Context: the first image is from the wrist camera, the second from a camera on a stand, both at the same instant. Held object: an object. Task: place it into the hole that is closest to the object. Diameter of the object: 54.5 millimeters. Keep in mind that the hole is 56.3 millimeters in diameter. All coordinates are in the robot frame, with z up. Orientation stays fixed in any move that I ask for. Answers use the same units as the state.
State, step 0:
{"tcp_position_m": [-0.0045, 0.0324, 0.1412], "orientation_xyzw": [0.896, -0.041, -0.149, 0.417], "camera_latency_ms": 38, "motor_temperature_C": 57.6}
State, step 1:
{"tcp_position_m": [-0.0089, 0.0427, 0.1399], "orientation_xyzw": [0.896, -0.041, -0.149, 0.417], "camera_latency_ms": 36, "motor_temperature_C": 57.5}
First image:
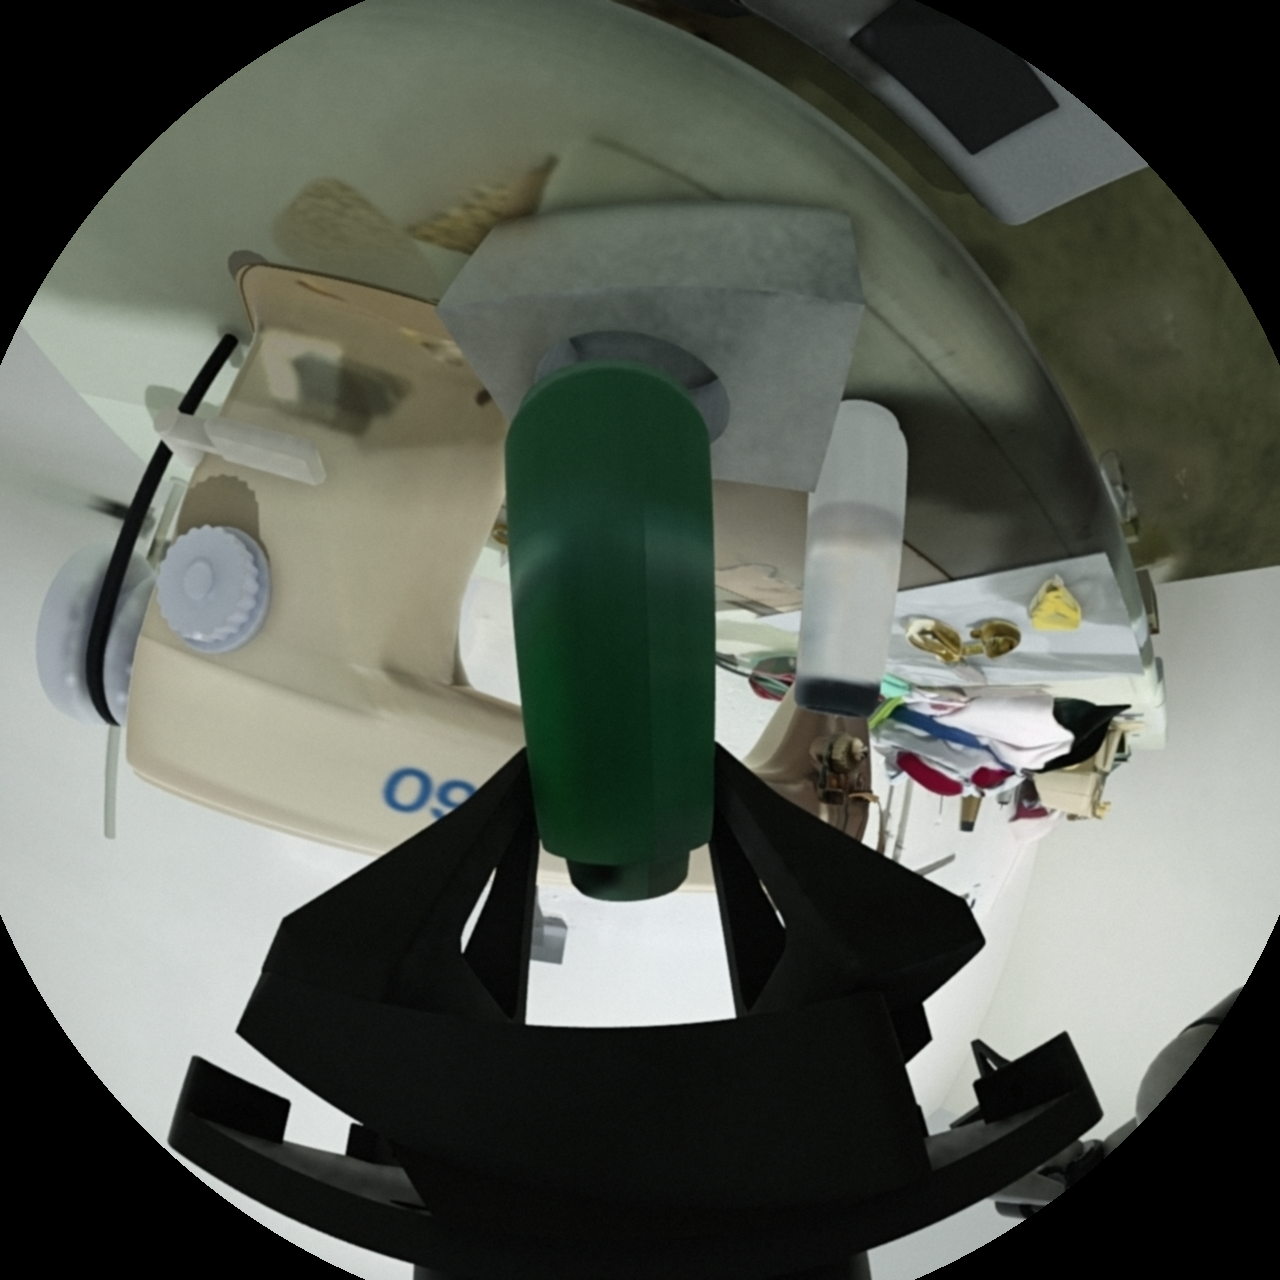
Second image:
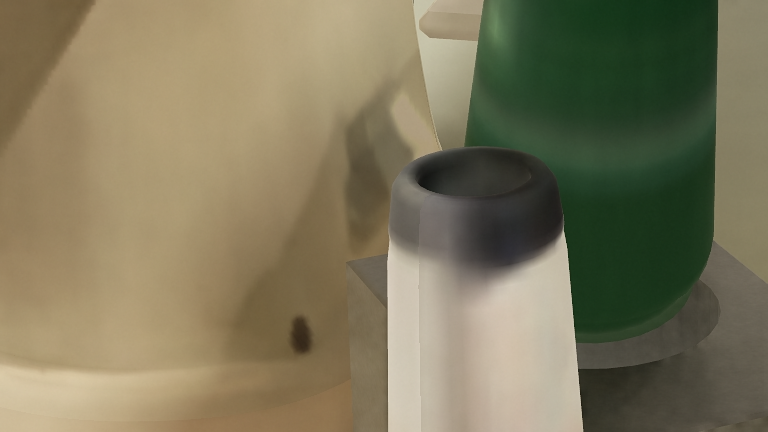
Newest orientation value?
[0.896, -0.041, -0.149, 0.417]
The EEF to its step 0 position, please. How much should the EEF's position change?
[0.0044, -0.0103, 0.0013]
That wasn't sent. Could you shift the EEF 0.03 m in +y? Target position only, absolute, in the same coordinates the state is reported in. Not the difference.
[-0.0089, 0.0727, 0.1399]
